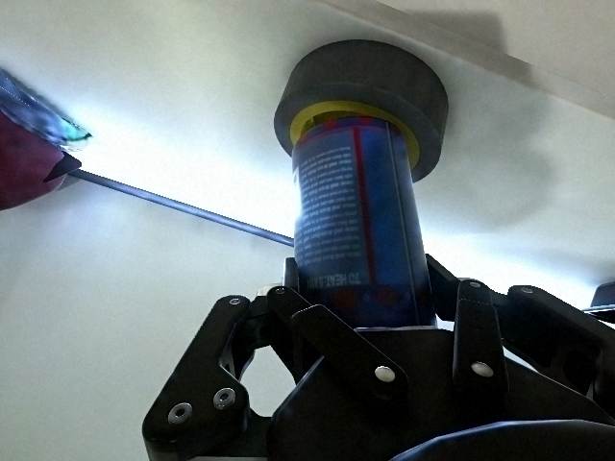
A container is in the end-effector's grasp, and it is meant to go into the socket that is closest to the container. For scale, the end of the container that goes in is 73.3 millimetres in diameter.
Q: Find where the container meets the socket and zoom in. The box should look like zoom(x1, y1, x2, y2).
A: zoom(150, 0, 530, 380)
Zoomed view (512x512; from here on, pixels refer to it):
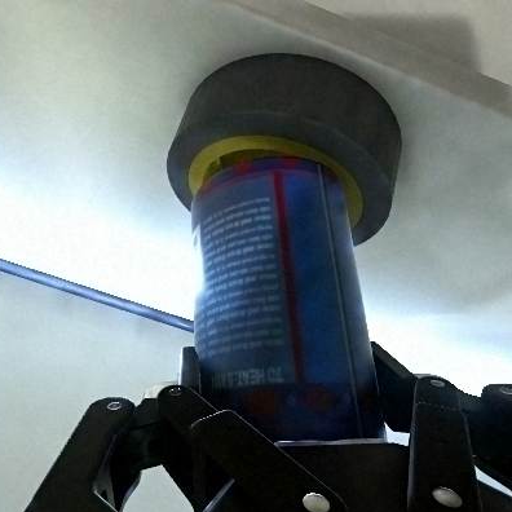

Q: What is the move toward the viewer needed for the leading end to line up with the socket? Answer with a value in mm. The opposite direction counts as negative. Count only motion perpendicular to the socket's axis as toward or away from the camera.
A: -16.9

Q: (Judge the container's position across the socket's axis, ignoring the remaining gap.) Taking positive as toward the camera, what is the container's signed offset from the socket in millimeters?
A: +16.9 mm

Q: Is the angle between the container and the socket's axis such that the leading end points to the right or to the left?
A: Left

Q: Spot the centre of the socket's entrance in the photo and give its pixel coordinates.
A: (270, 202)

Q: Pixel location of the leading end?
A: (264, 206)

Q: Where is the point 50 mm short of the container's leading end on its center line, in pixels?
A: (274, 302)

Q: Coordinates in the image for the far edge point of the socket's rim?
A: (260, 235)

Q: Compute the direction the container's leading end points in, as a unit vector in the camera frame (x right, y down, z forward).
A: [-0.04, -0.95, 0.31]

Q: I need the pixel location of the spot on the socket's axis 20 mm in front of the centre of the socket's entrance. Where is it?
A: (261, 233)

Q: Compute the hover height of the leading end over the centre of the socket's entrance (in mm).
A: 14.6 mm

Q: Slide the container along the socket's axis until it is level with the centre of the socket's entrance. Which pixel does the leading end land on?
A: (272, 182)
